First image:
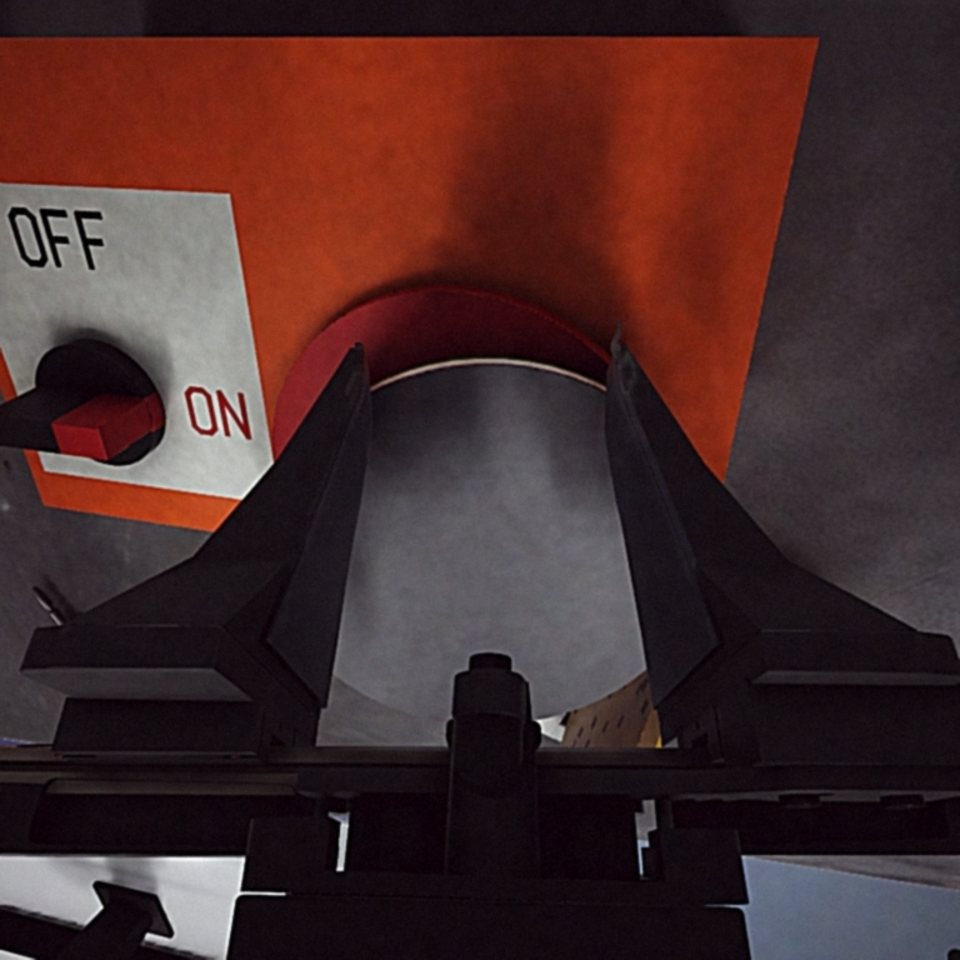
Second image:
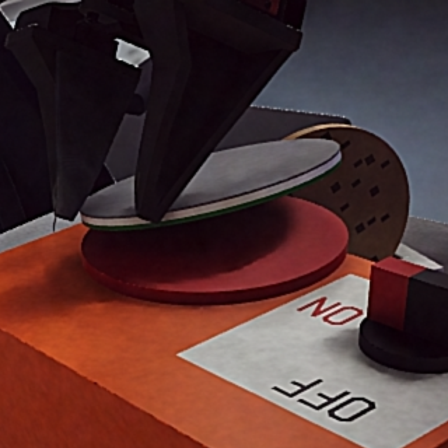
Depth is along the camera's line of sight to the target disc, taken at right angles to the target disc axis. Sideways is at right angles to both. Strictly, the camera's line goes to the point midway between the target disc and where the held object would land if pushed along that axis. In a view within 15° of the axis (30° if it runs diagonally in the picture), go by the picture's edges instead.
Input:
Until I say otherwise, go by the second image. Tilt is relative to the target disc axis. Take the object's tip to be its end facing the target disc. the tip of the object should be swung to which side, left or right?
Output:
left
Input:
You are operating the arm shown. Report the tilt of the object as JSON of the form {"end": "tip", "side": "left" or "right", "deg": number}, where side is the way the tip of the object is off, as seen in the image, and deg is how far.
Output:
{"end": "tip", "side": "right", "deg": 10}
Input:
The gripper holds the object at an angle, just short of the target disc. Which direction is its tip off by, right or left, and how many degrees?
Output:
Right, 10 degrees
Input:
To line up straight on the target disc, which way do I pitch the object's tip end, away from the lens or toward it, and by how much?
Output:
Away from the lens, 9°
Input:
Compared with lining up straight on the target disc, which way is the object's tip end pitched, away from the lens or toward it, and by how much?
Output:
Toward the lens, 9°
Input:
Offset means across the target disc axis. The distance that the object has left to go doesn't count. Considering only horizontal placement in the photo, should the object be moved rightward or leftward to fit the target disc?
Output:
It should be moved rightward.
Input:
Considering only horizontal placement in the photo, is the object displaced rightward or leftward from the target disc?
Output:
It's displaced leftward.
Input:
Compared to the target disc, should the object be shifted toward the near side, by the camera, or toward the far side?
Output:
Toward the near side, 15.7 mm.
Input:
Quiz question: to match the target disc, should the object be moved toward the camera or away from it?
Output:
Toward it
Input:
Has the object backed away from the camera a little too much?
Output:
Yes
